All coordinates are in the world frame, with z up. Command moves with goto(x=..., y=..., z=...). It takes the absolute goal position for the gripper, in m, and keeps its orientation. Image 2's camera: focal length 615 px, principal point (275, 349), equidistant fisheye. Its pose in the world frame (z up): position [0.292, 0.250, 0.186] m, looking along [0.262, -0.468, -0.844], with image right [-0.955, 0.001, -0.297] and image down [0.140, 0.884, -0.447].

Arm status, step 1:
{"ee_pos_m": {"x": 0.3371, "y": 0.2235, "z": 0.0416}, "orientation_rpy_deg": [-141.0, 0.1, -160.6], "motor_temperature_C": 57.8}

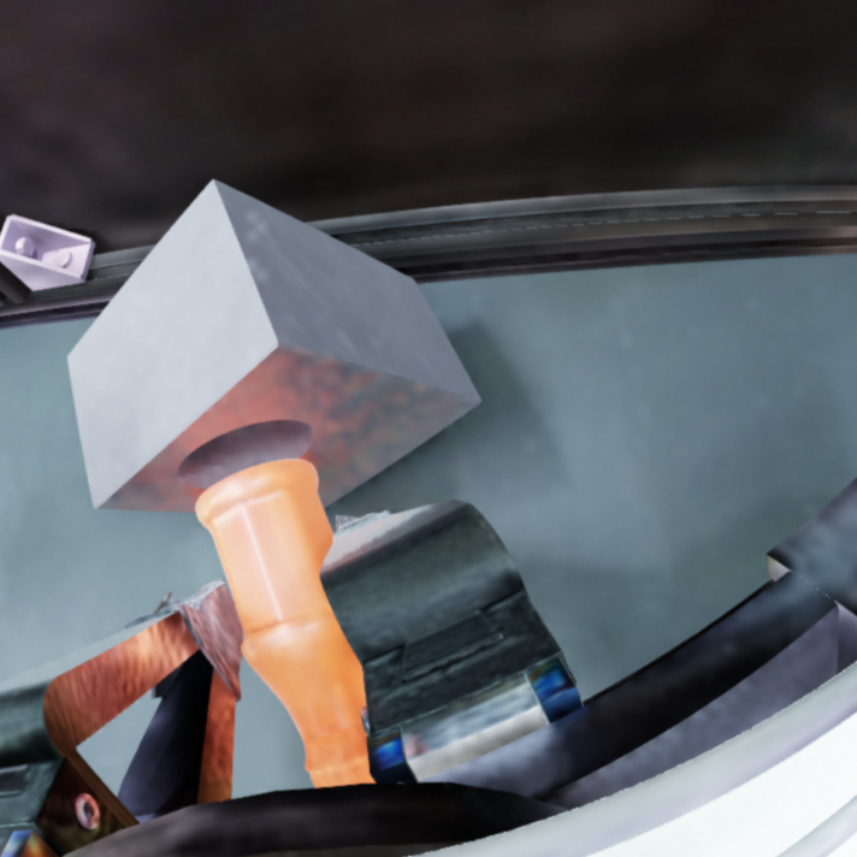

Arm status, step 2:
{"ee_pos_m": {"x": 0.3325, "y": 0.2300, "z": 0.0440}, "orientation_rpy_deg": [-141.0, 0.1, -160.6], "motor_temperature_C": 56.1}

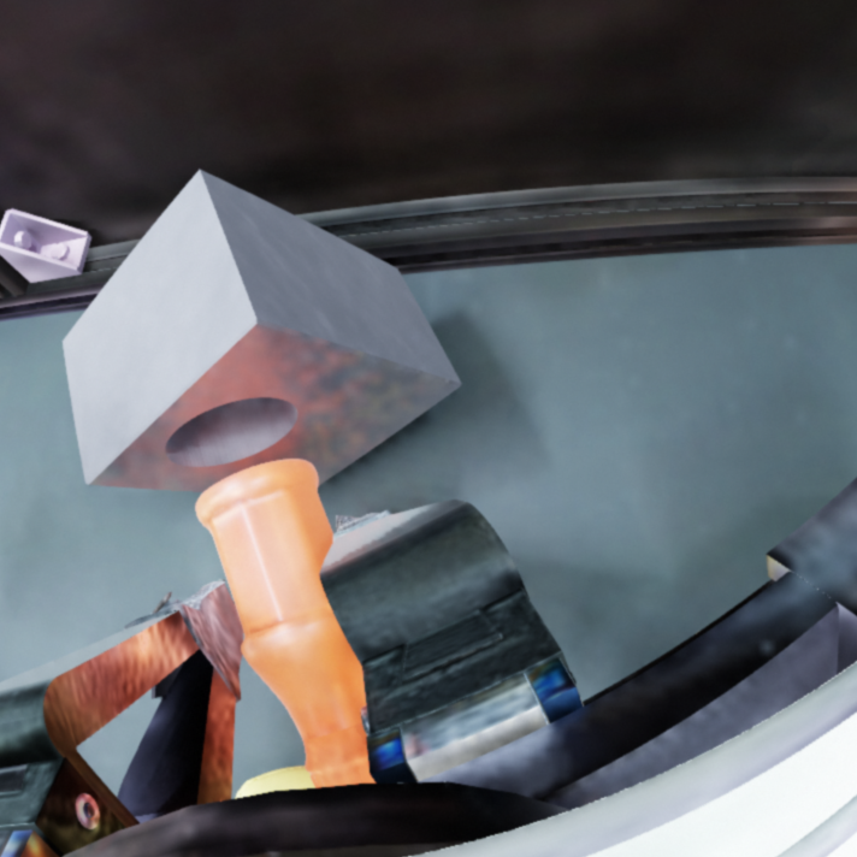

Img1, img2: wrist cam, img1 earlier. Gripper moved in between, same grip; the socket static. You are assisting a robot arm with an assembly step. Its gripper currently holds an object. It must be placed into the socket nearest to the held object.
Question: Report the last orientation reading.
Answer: [-141.0, 0.1, -160.6]
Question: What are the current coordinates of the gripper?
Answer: {"x": 0.3325, "y": 0.2300, "z": 0.0440}
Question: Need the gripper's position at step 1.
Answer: {"x": 0.3371, "y": 0.2235, "z": 0.0416}
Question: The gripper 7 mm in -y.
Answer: goto(x=0.3325, y=0.2230, z=0.0440)
